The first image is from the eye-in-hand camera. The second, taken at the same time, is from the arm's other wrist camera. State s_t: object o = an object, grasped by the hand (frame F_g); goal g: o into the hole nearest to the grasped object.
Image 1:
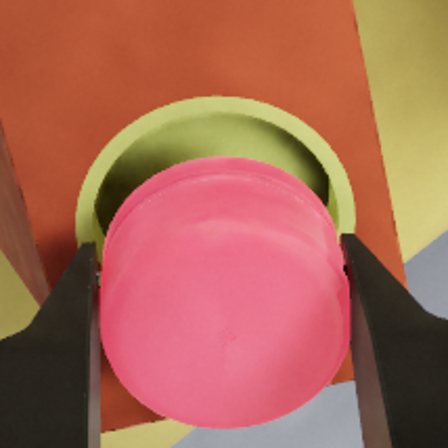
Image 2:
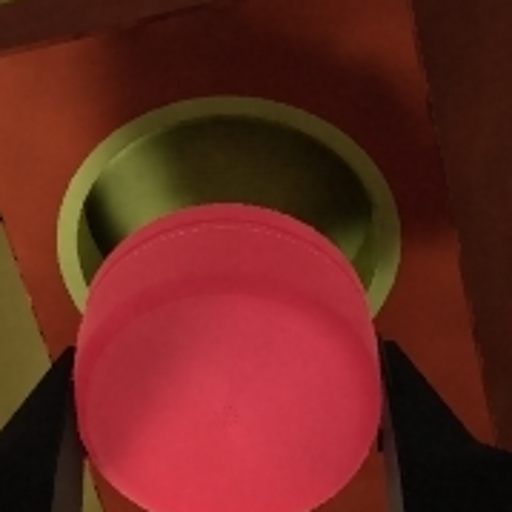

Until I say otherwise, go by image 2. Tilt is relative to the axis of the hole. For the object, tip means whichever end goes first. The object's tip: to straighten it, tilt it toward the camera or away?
Toward, by 4.0°.
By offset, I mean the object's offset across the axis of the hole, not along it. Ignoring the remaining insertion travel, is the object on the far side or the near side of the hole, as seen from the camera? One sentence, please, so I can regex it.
It is on the far side.
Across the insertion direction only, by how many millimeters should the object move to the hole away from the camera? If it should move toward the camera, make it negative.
-2.2 mm
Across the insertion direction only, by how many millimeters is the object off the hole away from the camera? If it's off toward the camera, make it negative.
+2.2 mm
